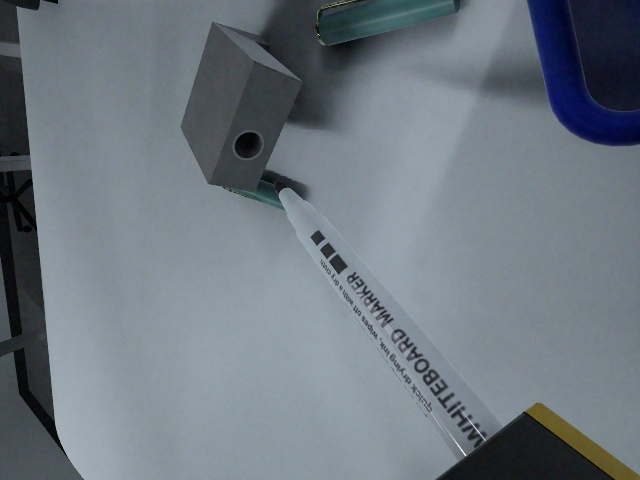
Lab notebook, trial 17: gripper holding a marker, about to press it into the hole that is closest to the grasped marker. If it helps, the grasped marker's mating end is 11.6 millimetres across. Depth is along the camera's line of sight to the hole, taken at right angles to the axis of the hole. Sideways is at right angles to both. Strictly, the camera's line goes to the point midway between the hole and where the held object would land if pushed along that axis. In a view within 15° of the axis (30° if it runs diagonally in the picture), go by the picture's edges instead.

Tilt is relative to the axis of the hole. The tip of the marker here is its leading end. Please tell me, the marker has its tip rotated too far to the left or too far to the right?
Too far to the left.
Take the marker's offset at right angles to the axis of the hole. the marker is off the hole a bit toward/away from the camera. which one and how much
away, 1.7 mm
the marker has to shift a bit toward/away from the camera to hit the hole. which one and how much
toward, 1.7 mm
